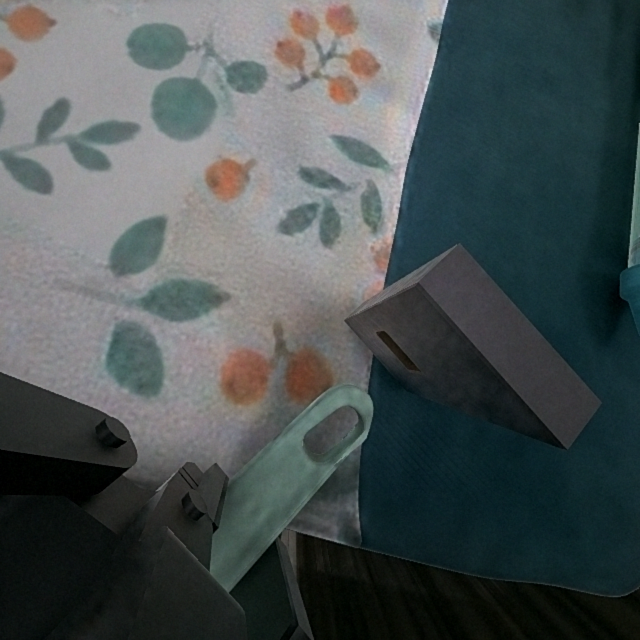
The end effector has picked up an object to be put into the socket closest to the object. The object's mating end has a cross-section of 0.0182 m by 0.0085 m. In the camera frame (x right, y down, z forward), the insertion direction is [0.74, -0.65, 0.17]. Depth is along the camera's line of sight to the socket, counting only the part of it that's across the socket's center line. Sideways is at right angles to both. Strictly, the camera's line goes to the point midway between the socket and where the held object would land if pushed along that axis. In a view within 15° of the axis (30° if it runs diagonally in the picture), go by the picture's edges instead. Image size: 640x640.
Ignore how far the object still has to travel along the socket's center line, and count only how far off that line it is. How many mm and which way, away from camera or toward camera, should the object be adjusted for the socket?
4.5 mm away from the camera.

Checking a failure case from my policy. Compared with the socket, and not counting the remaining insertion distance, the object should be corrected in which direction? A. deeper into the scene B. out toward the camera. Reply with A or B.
A

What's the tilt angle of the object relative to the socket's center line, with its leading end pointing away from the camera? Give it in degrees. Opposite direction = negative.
-1.5

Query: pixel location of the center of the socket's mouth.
(396, 350)

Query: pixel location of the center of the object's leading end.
(364, 391)

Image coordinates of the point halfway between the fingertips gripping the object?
(221, 542)

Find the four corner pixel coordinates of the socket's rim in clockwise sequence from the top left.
(374, 332), (384, 330), (421, 371), (407, 369)

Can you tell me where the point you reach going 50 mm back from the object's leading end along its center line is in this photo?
(250, 507)

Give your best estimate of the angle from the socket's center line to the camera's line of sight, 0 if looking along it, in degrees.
71.8 deg

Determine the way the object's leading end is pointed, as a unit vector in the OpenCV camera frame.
[0.73, -0.66, 0.15]

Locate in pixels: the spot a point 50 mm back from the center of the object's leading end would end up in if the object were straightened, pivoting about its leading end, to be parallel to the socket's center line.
(248, 508)

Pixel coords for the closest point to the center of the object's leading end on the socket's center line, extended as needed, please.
(359, 387)

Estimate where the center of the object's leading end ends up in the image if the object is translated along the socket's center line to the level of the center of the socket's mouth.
(404, 352)

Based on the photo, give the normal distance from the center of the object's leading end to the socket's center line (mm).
5.0 mm
